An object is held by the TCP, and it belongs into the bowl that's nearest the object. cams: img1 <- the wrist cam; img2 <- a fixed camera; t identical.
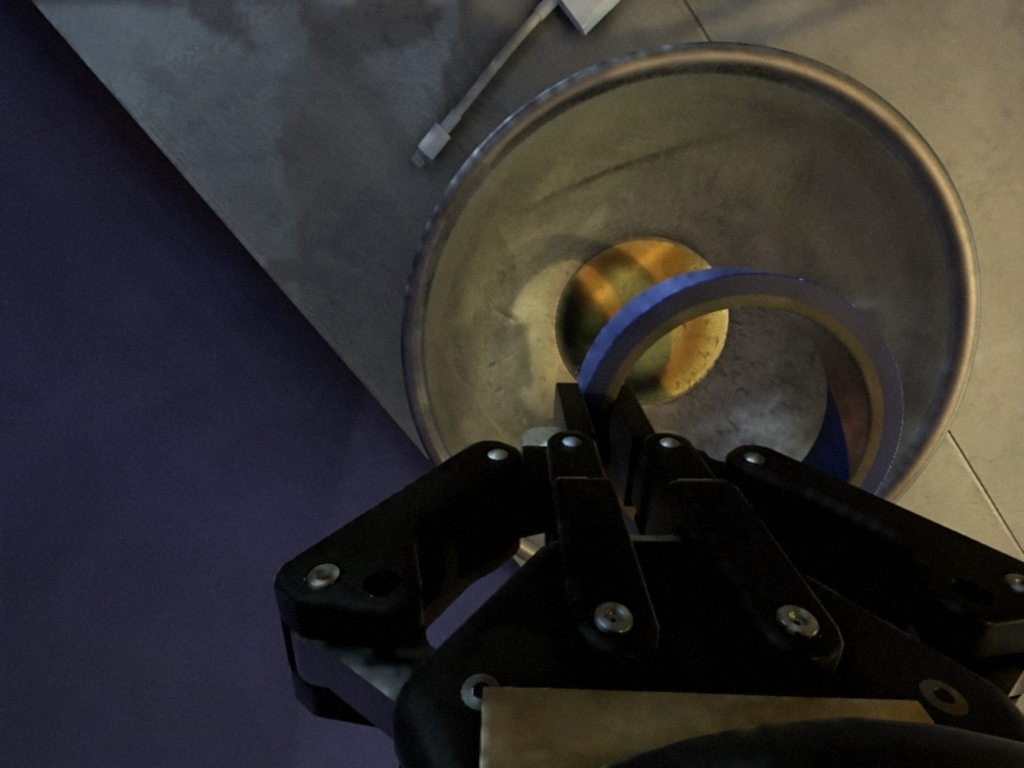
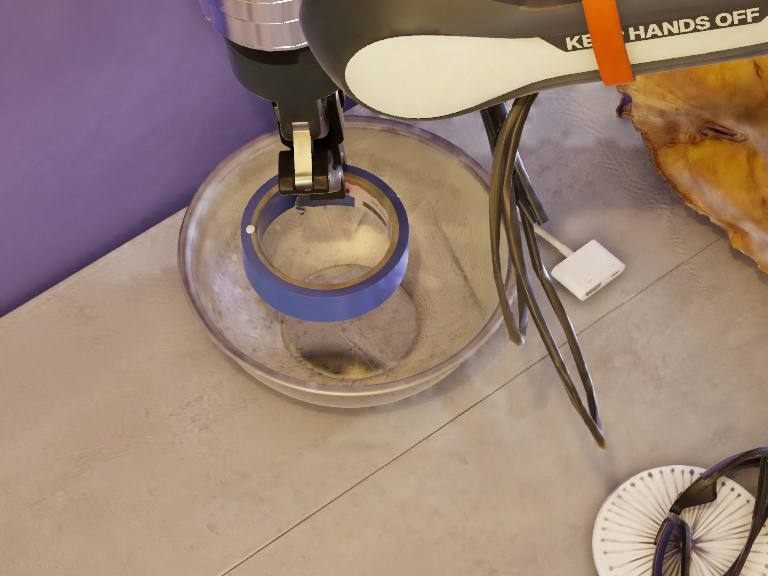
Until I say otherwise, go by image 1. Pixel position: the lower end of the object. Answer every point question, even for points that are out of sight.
(712, 408)
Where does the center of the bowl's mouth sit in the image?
(679, 362)
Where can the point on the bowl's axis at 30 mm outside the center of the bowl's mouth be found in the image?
(704, 386)
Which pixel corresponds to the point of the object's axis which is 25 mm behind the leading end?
(738, 435)
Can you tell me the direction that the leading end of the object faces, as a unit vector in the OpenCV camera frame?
[0.05, -0.28, 0.96]
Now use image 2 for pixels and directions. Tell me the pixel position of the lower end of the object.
(325, 253)
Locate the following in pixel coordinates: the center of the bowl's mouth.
(349, 248)
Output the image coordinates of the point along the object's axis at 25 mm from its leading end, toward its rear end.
(324, 227)
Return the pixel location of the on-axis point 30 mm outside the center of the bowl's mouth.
(349, 217)
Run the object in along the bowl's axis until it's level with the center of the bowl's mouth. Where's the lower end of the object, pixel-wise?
(325, 262)
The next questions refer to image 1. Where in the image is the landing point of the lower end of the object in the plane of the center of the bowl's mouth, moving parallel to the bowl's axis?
(704, 400)
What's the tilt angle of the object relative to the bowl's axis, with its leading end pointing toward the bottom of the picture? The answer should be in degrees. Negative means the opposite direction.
0
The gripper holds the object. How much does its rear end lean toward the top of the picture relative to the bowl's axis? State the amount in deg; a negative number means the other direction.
0
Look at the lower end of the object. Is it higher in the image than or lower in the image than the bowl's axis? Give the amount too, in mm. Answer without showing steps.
Lower, 14 mm
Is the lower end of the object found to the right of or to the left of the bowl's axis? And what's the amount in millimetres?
Right, 10 mm
